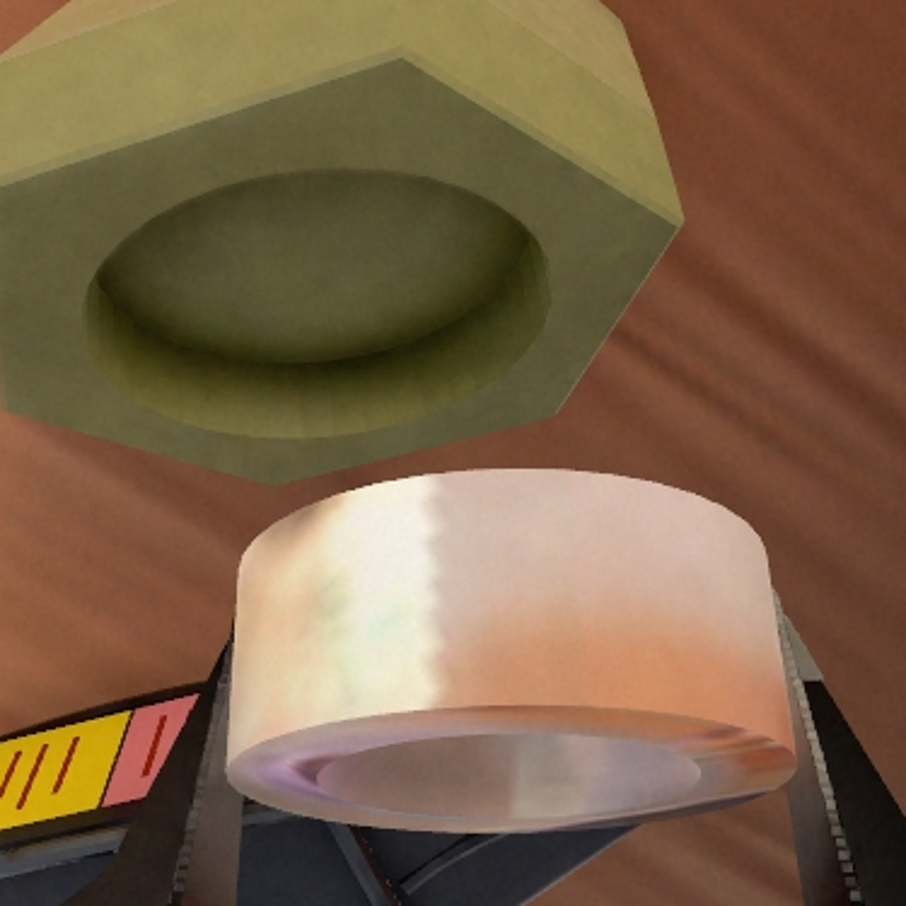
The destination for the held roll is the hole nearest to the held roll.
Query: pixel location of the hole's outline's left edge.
[91, 357]
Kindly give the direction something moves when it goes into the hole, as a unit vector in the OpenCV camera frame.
[-0.11, -0.88, 0.46]
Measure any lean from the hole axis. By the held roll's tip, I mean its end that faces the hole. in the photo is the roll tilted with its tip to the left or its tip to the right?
right
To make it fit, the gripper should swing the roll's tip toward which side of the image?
Left
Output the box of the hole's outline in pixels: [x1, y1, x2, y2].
[81, 167, 552, 438]
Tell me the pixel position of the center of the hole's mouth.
[321, 325]
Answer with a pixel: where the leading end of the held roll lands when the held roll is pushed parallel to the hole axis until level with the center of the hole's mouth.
[452, 306]
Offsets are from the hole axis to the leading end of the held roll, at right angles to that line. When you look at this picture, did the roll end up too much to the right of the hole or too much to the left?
right
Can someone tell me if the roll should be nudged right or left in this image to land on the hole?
It should be nudged left.
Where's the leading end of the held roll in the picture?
[498, 584]
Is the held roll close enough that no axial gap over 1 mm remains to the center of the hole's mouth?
No
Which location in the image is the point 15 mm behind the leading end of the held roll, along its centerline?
[504, 740]
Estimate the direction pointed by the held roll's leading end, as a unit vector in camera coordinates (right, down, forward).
[0.01, -0.89, 0.46]
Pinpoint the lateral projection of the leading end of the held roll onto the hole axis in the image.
[350, 604]
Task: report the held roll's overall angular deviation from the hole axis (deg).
7 degrees
